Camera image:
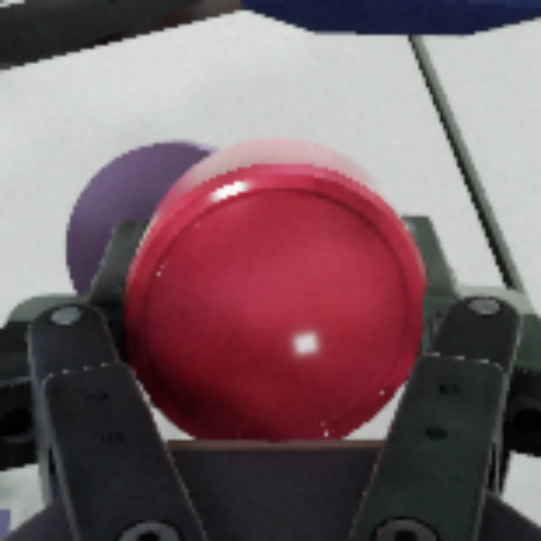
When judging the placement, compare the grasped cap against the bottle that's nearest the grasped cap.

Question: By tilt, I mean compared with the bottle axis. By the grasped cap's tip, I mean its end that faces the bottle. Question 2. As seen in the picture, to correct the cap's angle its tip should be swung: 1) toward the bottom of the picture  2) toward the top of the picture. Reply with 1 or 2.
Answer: 1
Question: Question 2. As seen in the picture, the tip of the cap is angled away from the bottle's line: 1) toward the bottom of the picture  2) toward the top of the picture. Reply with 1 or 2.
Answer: 2
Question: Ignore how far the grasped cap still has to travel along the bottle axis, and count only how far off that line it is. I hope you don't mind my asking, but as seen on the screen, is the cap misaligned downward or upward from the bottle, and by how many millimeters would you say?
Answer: Downward, 5 mm
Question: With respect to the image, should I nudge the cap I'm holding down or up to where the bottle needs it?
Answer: up
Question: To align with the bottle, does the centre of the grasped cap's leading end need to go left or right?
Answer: left
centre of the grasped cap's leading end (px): (273, 266)
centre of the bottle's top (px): (166, 242)
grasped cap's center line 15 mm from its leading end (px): (275, 293)
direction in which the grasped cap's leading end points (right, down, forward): [-0.03, -0.13, 0.99]
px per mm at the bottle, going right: 4.8
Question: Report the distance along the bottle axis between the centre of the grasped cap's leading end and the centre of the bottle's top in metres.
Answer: Hard to tell from nearly end-on: about 0.006 to 0.027 m. A look from the side would settle it.
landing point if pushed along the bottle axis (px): (272, 266)
